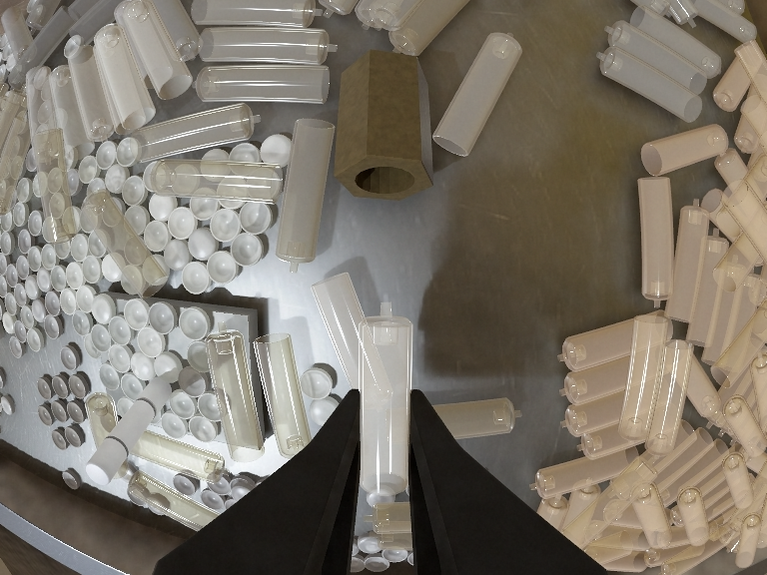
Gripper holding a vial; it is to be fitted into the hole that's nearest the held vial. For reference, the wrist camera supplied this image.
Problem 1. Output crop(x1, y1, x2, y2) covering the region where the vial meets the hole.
crop(130, 105, 600, 575)
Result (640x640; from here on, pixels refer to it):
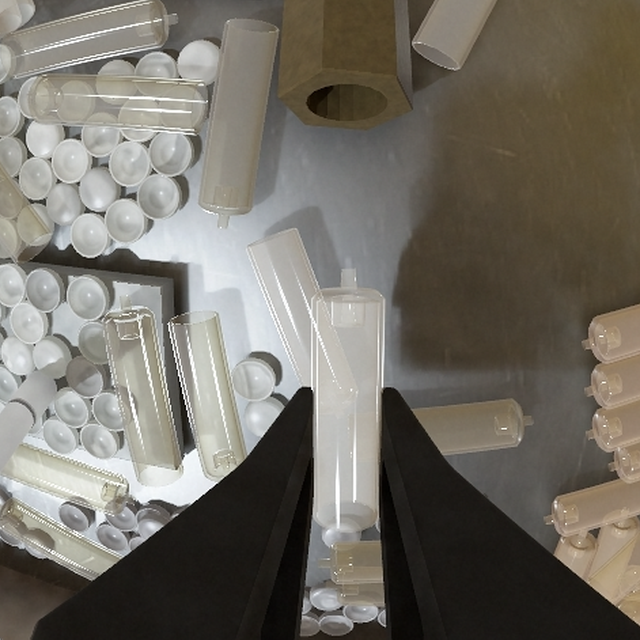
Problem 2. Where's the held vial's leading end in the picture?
[348, 268]
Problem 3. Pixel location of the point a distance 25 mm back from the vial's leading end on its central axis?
[347, 392]
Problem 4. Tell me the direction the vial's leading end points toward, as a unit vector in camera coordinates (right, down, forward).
[0.01, -1.00, -0.04]
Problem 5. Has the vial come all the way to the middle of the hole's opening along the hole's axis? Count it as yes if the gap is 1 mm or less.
no
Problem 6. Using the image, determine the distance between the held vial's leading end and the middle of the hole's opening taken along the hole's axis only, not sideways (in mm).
34
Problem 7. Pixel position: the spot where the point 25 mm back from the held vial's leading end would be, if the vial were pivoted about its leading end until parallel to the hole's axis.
[348, 398]
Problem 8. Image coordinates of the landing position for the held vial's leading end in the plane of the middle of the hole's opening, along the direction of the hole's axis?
[349, 110]
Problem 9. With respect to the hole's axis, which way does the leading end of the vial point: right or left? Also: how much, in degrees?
0°
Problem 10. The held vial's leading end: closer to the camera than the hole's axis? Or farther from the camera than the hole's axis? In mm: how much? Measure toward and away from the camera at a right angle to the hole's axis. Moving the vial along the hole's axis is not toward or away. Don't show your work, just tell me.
3 mm farther
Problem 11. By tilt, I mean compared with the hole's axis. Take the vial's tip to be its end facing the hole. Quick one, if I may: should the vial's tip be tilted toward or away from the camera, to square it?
Away
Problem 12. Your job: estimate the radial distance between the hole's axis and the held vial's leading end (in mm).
3
